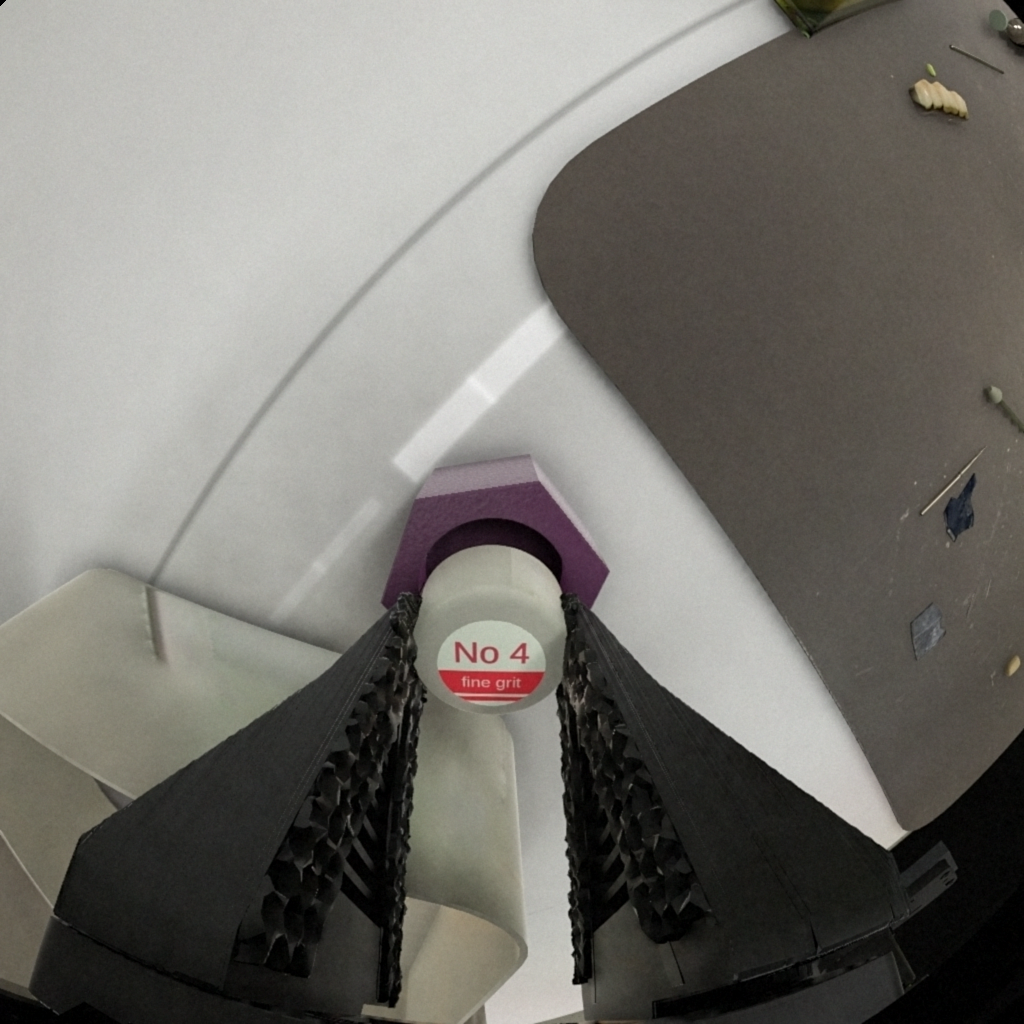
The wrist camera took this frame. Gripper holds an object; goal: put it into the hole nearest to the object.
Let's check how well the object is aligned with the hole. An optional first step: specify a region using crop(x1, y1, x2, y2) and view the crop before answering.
crop(340, 430, 660, 750)
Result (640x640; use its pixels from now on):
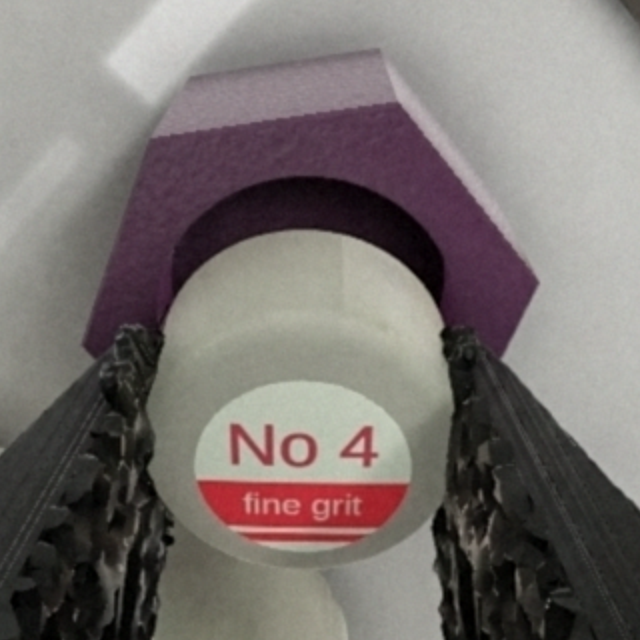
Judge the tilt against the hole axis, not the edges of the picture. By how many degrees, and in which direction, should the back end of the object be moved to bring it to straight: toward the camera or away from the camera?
4°, toward the camera
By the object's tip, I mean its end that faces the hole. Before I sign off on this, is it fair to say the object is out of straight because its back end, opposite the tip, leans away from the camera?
Yes
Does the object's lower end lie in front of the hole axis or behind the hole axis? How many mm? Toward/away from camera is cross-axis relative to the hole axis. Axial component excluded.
3 mm behind
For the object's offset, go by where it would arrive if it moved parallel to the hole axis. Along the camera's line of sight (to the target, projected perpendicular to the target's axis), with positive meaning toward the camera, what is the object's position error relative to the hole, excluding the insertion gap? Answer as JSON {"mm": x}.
{"mm": -3}
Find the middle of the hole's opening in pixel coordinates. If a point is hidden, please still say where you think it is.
(306,319)
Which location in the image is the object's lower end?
(304,359)
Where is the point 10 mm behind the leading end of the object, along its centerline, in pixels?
(302,411)
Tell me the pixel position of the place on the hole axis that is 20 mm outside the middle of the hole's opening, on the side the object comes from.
(304,414)
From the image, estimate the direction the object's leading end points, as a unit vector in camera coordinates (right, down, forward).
[-0.02, -0.34, 0.94]
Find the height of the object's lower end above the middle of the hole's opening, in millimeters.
3
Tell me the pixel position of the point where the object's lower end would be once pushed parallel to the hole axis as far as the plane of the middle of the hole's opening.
(304,348)
